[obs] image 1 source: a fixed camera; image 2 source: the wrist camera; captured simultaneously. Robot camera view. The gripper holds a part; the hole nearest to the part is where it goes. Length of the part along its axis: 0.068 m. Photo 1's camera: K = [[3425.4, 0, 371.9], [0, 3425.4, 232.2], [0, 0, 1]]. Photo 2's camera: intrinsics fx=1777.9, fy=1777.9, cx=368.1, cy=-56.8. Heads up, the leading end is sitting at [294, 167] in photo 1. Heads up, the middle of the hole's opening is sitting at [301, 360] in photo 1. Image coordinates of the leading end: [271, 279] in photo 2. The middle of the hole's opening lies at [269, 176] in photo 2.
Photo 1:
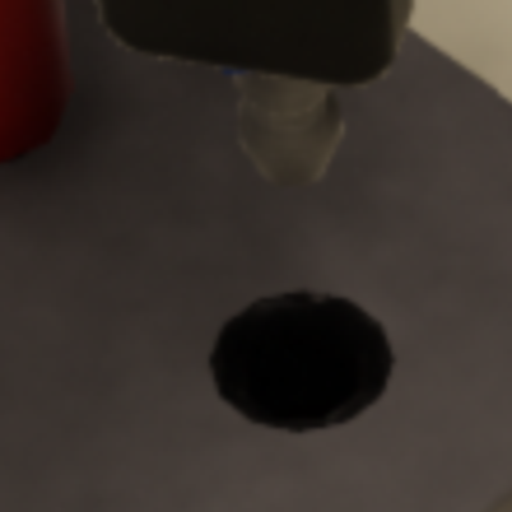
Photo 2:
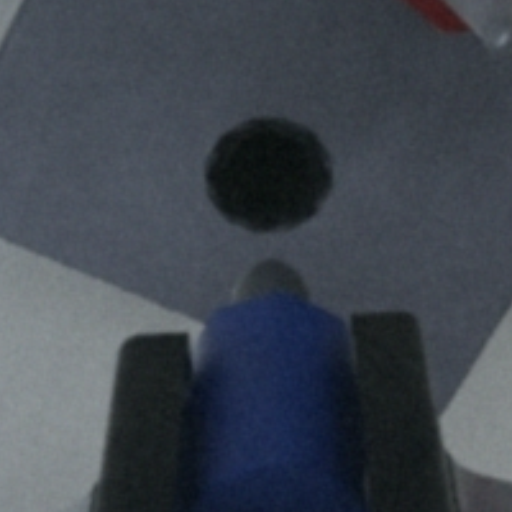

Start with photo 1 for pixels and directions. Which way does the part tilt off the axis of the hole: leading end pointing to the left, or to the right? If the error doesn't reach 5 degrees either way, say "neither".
neither

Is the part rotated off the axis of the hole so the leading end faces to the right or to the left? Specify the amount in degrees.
right, 2 degrees

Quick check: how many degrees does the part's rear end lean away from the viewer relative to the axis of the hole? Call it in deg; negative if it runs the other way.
0

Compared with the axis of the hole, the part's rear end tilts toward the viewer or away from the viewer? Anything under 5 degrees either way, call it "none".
none
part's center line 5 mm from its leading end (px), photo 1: [290, 122]
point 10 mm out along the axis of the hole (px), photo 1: [298, 281]
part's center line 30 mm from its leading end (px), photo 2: [274, 440]
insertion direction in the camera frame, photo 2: [-0.07, -0.33, 0.94]
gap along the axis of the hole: 24 mm
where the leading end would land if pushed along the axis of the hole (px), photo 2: [268, 176]
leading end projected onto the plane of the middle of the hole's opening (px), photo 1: [302, 360]

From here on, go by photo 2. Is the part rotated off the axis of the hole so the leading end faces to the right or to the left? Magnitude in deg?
0 degrees

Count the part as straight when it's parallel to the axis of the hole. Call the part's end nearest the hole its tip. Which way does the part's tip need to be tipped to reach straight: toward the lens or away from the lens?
Toward the lens, by 2°.
